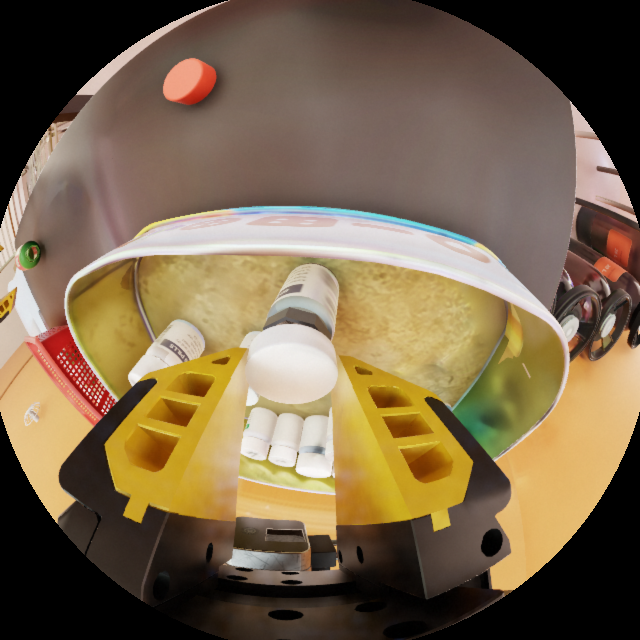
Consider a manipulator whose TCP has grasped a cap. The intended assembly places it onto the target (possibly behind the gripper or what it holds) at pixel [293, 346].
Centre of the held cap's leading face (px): (292,357)
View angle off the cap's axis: 45.9 degrees
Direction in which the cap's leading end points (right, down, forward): [-0.06, -0.59, 0.80]
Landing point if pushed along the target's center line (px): (294,350)
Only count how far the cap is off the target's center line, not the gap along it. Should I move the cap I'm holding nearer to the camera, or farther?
I should move it nearer.
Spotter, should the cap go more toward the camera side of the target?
Yes
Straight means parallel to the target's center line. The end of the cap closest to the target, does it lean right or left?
It leans left.
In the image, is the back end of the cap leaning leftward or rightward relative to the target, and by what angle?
Rightward, 10.0°
